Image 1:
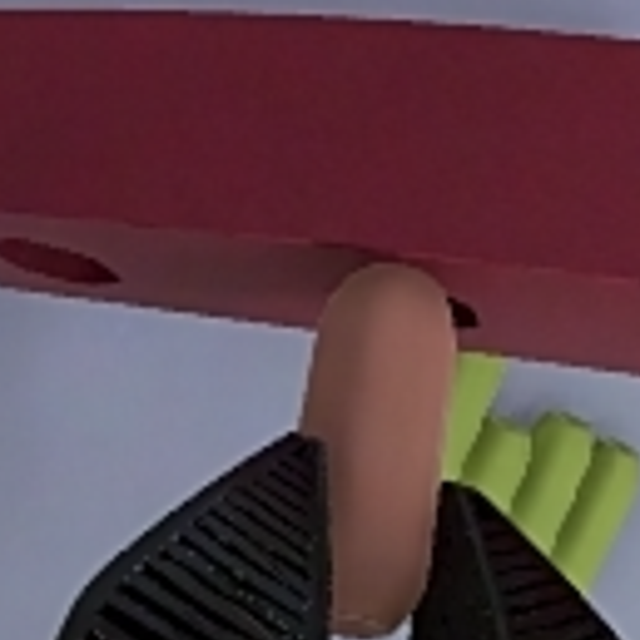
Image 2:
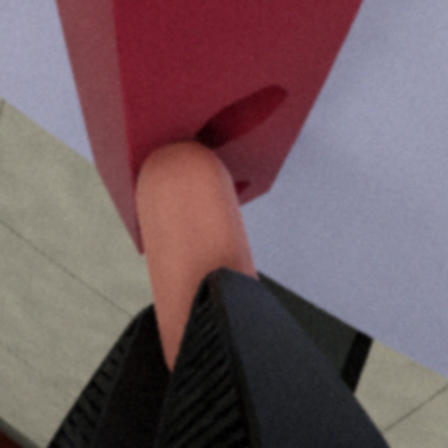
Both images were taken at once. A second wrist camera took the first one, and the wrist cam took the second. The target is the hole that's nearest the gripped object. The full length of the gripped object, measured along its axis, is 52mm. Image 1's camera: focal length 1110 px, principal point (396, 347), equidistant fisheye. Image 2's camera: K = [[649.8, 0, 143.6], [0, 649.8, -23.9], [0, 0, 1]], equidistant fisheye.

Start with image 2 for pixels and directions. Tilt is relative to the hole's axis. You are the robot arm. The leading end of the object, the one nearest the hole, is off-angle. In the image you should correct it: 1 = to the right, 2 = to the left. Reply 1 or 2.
2
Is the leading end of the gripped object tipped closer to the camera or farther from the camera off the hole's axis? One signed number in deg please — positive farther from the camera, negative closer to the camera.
10
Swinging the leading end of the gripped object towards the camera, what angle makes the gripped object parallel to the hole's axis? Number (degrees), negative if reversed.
10
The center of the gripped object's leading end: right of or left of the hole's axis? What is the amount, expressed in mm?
16 mm left
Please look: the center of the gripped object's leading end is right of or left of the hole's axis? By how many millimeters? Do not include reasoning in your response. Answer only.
16 mm left
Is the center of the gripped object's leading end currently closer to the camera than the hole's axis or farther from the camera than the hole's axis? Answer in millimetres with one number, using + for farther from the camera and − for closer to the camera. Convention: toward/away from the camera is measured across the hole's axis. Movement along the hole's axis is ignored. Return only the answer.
-7
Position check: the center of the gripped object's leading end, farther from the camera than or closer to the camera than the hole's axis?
Closer
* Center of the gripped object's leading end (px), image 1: (396, 287)
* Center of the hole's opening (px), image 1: (402, 307)
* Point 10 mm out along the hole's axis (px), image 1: (391, 365)
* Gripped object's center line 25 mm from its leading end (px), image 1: (372, 437)
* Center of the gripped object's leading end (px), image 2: (176, 154)
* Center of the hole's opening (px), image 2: (239, 119)
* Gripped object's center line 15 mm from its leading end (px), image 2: (190, 217)
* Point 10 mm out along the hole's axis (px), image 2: (261, 155)
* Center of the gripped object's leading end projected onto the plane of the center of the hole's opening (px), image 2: (172, 148)
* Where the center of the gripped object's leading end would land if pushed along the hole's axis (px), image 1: (398, 275)
